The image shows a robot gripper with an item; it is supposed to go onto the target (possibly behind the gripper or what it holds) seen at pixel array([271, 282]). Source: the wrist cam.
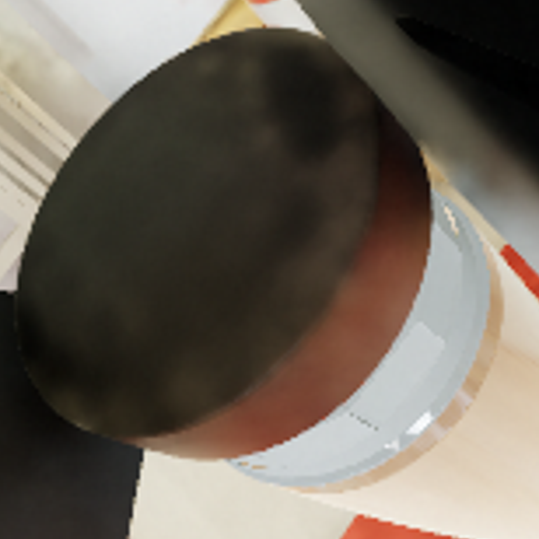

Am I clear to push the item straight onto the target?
No. Tilt the item's tail end 3 degrees toward the top of the picture and 8 degrees further from the camera, pivoting on its leading end. Then slide it straight on.

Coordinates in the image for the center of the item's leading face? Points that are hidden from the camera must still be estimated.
[231, 253]

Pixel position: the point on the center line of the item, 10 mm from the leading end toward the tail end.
[176, 215]

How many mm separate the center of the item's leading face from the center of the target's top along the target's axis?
7 mm

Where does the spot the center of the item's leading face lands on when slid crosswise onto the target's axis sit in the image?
[233, 253]

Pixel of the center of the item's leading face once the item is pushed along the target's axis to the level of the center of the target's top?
[269, 282]
